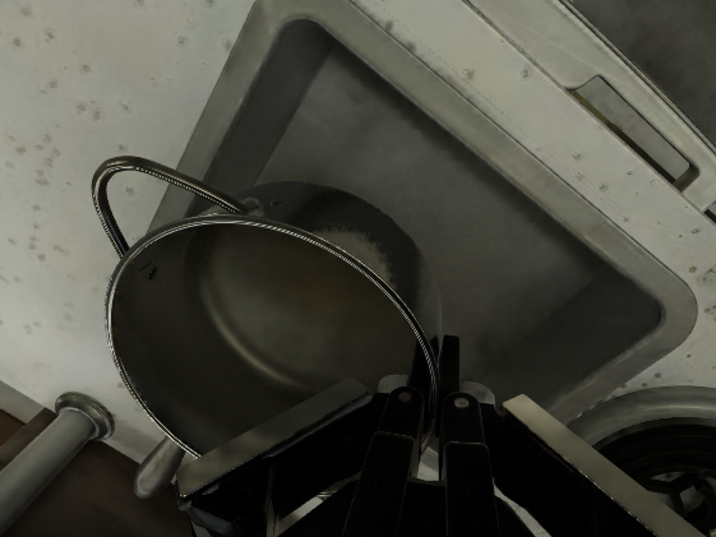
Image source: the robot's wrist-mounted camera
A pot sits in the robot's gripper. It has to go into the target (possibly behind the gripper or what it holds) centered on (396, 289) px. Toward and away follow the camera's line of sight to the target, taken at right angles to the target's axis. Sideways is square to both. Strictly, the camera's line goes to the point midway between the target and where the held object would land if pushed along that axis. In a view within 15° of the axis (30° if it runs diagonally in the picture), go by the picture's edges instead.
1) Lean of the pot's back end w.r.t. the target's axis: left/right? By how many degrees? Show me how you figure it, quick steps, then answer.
Leading end at [318, 298]
50 mm back along its center line: [278, 361]
If it were straight, that would be at [280, 361]
The difference has a component of 2.0 px left
At about 2.58 px/mm, that's 2.0 / 2.58 = 0.8 mm
Its back end leans asin(0.8 / 50) = 1° that way, so its leading end points right
Final answer: Left, 1°

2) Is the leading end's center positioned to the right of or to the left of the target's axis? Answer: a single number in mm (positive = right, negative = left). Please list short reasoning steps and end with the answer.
Leading end at [318, 298], target at [396, 289]
Gap along the axis ≈ 33.4 mm
Pushed straight in, it lands at [337, 267]
Its miss has a component of 62.7 px left
Scale that way ≈ 1.88 px/mm
Offset = 62.7 / 1.88 = 33.4 mm
Final answer: -33.4

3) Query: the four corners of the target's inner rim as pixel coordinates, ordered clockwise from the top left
[291, 1], [675, 317], [462, 470], [159, 264]

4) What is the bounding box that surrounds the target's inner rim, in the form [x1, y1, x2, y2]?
[159, 1, 675, 470]

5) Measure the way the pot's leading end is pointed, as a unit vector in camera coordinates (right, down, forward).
[0.21, -0.51, 0.84]

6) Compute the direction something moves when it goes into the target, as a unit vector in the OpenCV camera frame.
[0.19, -0.50, 0.84]
